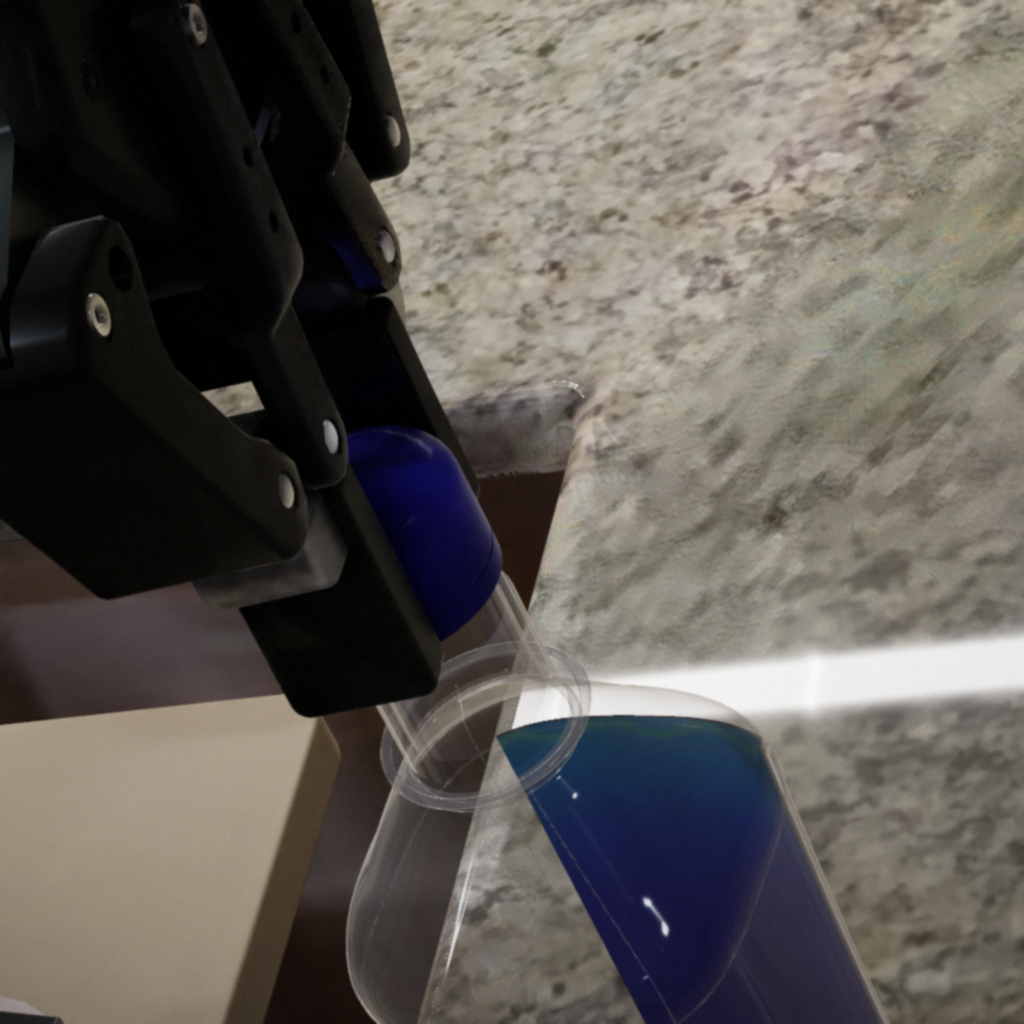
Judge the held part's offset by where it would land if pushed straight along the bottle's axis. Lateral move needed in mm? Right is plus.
2.1 mm
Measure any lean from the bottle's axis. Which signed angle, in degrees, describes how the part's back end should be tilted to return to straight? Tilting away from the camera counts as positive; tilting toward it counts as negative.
-2.9°
